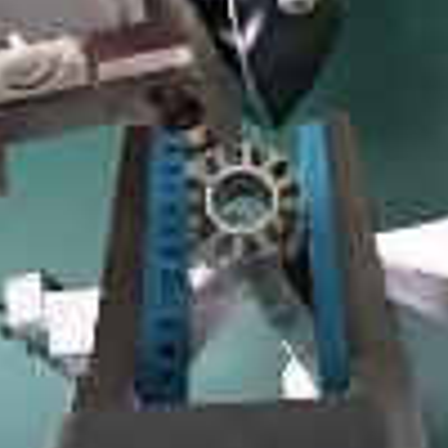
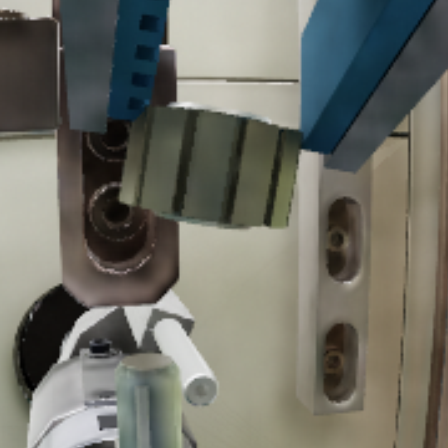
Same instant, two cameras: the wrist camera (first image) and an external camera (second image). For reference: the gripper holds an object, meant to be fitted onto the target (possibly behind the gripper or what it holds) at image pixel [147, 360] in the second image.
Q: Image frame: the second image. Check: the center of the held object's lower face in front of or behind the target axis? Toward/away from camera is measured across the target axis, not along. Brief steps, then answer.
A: The second image: lower end at (201, 221), target at (147, 360)
The first image: lower end at (244, 224), target at (228, 234)
Let g be the gap along the axis, d the offset away from the second image's camera, and s the offset to the right in the second image
s ≈ 6.1 mm
In the second image it looks 14.0 mm out along the axis: 0.96 g + 0.29 d - 0.01 s = 14.0
In the first image it looks -0.3 mm out along the axis: 0.37 g + 0.76 d - 0.52 s = -0.3
Solving: g = 15.8 mm, d = -3.9 mm
Answer: In front

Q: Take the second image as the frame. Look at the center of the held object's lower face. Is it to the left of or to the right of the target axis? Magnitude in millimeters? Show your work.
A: Lower end at (201, 221), target at (147, 360)
Gap along the axis ≈ 15.8 mm
Pushed straight on, it lands at (203, 369)
Its miss has a component of 55.7 px to the right
Scale that way ≈ 9.15 px/mm
Offset = 55.7 / 9.15 = 6.1 mm
Answer: 6.1 mm right
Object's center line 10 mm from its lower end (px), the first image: (242, 201)
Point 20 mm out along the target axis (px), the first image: (197, 192)
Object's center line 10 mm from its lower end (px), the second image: (217, 124)
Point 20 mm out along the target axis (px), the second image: (142, 179)
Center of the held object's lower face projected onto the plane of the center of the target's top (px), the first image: (266, 255)

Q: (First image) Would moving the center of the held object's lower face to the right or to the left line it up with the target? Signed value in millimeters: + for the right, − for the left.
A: -6.1
